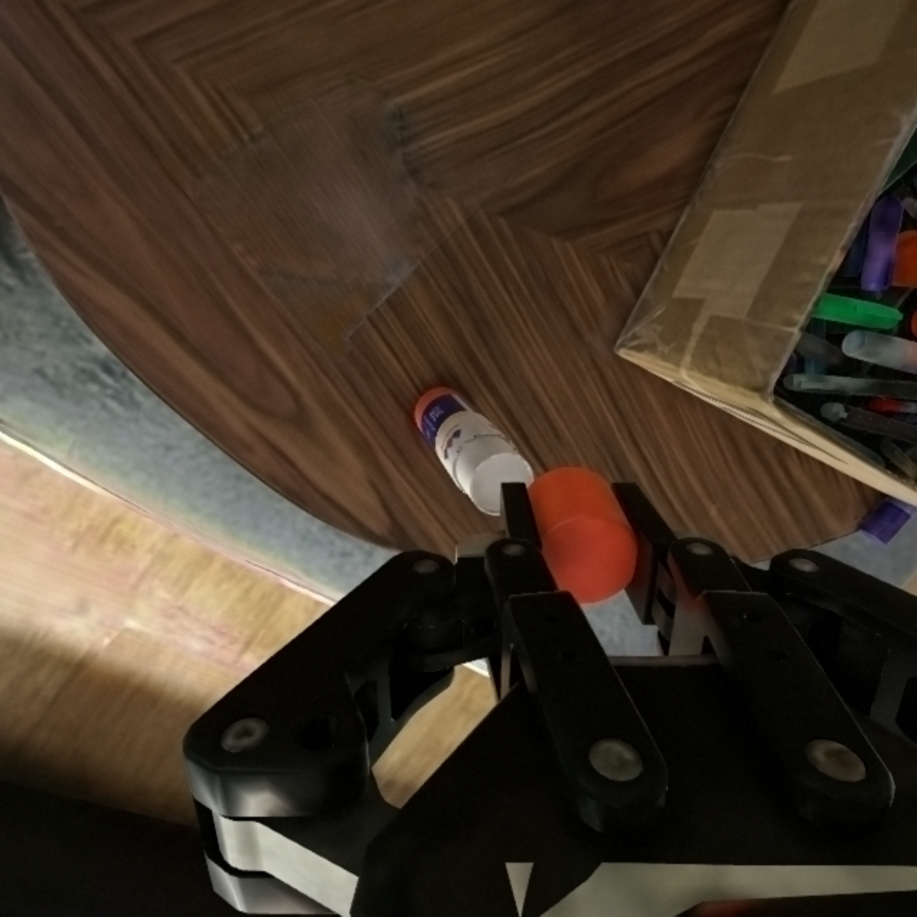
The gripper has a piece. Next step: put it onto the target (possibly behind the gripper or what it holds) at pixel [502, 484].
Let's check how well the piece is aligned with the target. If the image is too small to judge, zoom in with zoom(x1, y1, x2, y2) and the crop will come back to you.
zoom(400, 330, 680, 610)
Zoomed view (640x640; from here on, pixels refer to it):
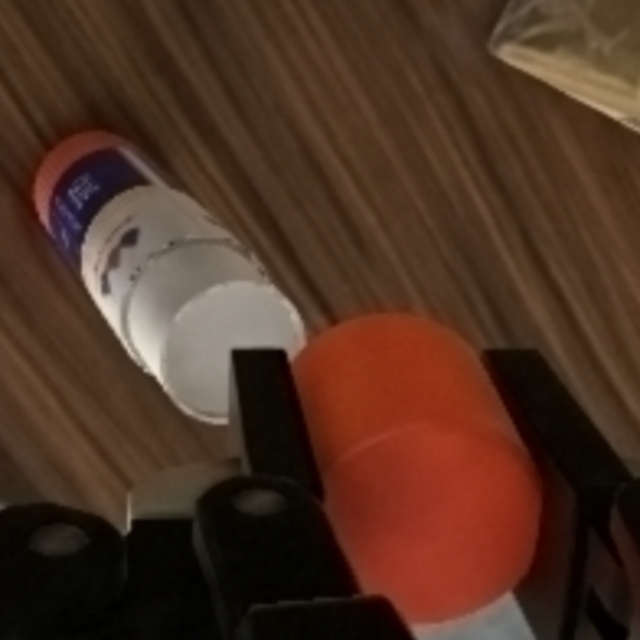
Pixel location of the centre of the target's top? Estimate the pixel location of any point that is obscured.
(233, 353)
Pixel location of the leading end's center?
(380, 410)
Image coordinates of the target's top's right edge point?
(306, 346)
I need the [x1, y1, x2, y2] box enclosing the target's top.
[159, 281, 305, 423]
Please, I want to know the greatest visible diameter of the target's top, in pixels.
154 px
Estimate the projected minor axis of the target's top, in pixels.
134 px
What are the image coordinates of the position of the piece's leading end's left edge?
(271, 409)
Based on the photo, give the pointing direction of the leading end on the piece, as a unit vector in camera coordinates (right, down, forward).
[-0.03, -0.42, 0.91]
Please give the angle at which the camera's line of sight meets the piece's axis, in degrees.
32.1°
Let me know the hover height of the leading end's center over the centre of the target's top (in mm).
45.2 mm
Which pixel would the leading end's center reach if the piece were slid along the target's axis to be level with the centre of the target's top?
(257, 289)
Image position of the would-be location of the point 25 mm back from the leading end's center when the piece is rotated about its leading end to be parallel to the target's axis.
(478, 507)
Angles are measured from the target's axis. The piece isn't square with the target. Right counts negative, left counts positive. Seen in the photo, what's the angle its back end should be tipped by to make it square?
-13.0°
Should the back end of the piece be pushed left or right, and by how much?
Right, 13.0°
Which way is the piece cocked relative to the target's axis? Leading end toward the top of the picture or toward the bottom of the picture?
Up
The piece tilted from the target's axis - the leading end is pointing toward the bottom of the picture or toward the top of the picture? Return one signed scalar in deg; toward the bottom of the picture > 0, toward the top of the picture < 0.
-5.2
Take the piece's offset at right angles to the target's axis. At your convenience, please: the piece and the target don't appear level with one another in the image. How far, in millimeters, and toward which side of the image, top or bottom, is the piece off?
Toward the top, 10.2 mm
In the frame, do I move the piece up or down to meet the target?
down
